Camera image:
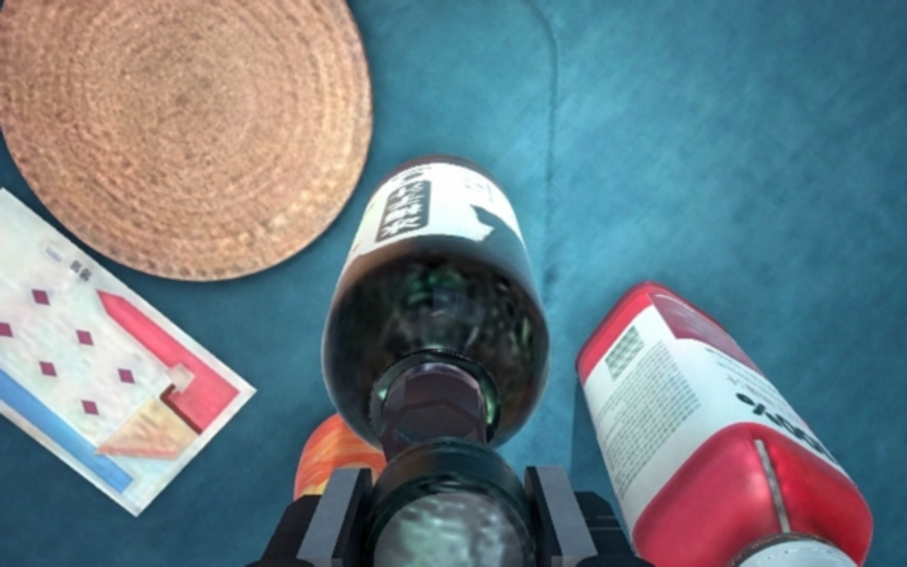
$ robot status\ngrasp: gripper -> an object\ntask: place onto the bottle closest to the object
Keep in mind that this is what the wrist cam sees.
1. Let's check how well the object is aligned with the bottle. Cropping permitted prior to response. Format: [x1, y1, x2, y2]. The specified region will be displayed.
[260, 197, 630, 567]
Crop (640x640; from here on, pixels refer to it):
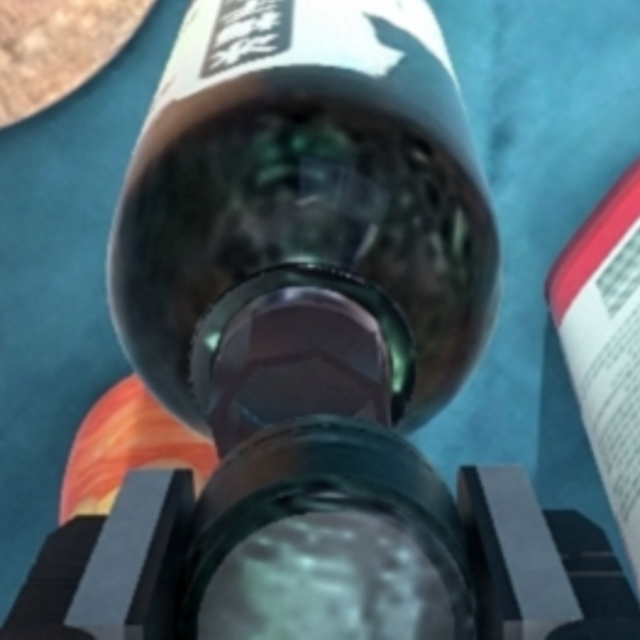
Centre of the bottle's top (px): (301, 432)
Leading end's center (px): (325, 545)
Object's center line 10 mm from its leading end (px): (326, 589)
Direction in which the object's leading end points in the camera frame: [-0.01, -0.16, 0.99]
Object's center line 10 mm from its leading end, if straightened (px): (325, 604)
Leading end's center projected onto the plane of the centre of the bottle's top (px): (324, 401)

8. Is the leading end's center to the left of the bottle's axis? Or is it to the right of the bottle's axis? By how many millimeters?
2.9 mm right

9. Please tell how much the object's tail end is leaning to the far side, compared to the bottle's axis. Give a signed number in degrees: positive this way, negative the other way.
-9

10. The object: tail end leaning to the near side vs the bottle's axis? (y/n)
Yes

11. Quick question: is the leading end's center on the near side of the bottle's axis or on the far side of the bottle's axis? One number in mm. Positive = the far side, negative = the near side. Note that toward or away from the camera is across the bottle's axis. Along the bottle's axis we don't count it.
-4.4

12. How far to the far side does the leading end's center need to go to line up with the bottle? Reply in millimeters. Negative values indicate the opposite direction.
4.4
